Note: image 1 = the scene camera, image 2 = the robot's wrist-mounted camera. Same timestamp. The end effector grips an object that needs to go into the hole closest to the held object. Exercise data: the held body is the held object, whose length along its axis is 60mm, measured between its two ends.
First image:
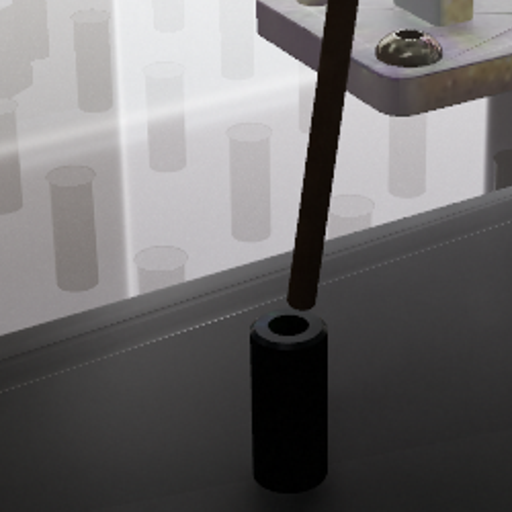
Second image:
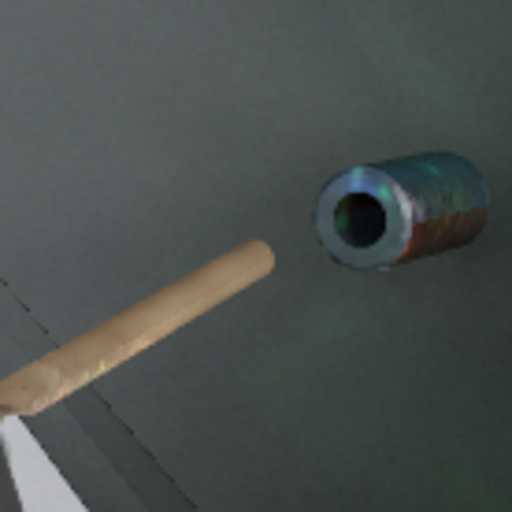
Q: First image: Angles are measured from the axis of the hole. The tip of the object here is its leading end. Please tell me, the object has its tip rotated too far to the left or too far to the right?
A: Too far to the left.
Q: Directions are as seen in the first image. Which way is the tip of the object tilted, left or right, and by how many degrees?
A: Left, 7.4 degrees
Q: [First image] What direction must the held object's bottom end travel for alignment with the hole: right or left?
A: Left
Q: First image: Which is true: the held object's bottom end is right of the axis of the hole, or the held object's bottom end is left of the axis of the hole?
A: Right
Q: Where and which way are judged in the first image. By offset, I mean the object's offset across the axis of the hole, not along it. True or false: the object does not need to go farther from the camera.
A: False
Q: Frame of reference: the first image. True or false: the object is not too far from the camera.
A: True
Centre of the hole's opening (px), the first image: (288, 325)
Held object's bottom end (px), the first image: (300, 304)
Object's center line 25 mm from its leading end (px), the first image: (342, 12)
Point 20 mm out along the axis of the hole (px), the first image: (286, 104)
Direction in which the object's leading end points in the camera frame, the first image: [-0.15, 0.90, 0.40]
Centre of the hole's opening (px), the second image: (360, 219)
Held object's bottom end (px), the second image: (257, 257)
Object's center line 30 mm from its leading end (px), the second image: (28, 392)
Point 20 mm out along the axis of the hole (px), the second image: (223, 252)
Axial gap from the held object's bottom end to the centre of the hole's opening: 5 mm
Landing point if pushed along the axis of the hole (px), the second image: (289, 249)
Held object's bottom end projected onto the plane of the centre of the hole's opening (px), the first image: (301, 356)
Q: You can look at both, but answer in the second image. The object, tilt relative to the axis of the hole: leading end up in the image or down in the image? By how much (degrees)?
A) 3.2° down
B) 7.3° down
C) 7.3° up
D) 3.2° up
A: C
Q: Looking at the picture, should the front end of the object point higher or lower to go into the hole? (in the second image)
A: lower
